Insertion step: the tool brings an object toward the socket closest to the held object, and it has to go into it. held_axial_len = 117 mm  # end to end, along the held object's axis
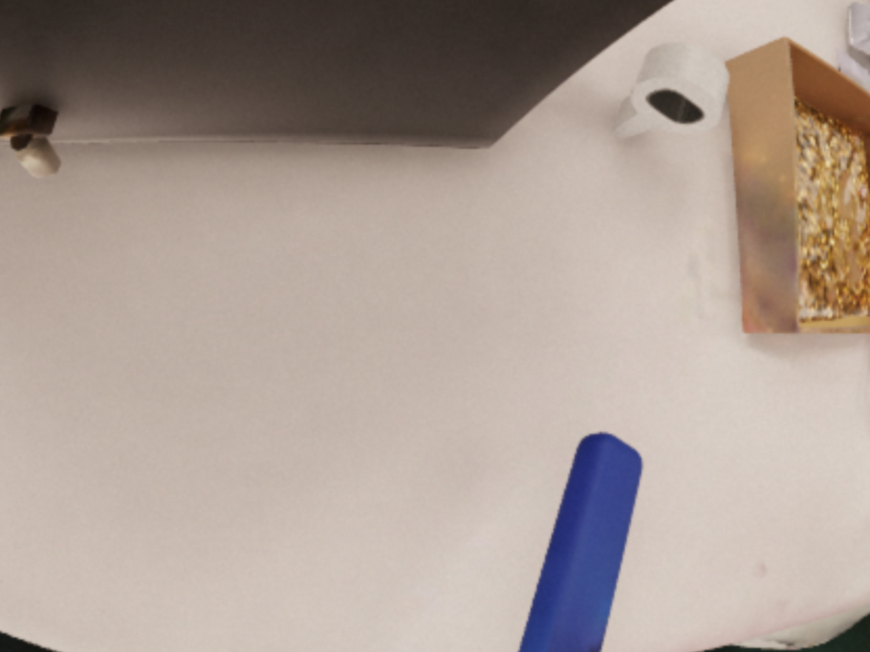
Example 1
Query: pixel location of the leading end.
(613, 441)

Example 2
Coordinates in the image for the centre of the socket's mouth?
(675, 107)

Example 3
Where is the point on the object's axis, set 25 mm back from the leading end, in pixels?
(593, 521)

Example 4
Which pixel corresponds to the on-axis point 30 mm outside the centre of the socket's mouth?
(656, 173)

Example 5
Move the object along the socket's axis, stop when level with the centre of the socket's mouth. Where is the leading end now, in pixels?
(703, 103)

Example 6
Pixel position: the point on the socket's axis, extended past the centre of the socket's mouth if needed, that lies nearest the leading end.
(583, 432)

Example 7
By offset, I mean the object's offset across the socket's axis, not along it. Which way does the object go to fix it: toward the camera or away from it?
Away from the camera, 6.9 mm.

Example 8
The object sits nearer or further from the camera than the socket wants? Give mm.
Nearer, 6.9 mm.

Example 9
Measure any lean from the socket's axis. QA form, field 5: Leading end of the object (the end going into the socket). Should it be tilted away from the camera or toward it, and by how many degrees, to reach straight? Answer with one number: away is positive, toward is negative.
-29°

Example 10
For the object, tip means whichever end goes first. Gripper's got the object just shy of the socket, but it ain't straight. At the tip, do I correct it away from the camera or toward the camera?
Toward

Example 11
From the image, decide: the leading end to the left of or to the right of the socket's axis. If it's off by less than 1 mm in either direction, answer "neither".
Right

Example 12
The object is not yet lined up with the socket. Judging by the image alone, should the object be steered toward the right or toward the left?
Toward the left
